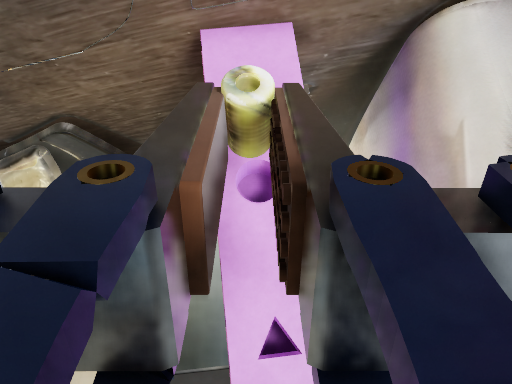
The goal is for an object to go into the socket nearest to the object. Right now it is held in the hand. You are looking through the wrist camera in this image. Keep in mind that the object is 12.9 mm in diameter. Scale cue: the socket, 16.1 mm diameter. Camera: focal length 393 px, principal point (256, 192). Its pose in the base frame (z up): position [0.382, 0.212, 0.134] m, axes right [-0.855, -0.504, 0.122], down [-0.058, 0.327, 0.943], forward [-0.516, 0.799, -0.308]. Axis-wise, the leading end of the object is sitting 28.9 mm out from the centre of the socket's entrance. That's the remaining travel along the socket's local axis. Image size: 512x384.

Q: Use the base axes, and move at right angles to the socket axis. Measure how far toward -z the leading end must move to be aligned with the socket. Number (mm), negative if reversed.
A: -2

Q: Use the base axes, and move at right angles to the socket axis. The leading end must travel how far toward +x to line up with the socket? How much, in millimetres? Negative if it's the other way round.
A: -2

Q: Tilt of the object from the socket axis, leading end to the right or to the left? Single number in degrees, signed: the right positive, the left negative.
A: 1

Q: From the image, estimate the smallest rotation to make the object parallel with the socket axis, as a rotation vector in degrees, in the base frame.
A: [-9, -5, 0]

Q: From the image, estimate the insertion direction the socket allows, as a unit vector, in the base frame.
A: [-0.49, 0.87, 0.00]

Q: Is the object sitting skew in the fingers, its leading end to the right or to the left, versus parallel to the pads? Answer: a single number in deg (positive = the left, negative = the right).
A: 0

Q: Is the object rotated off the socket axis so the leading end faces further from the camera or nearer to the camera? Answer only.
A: Nearer

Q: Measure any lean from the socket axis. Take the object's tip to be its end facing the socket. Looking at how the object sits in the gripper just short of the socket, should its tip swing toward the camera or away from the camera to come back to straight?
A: Its tip should swing 11° away from the camera.

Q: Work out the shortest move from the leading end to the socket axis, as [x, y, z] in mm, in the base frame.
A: [-2.4, -1.4, 1.9]

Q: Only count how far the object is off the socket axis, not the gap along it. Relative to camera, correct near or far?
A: Near

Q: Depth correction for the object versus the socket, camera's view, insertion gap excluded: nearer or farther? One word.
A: nearer

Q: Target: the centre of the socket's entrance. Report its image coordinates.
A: (258, 180)

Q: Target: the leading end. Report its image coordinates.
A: (249, 140)

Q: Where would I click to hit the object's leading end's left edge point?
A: (227, 140)

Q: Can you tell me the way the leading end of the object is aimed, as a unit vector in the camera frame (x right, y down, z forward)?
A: [0.00, 0.49, 0.87]

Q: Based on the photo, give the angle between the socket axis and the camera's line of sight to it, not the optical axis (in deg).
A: 20

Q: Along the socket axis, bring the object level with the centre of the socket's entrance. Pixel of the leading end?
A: (249, 176)

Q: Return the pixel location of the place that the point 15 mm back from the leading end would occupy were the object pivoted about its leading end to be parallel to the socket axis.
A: (249, 114)
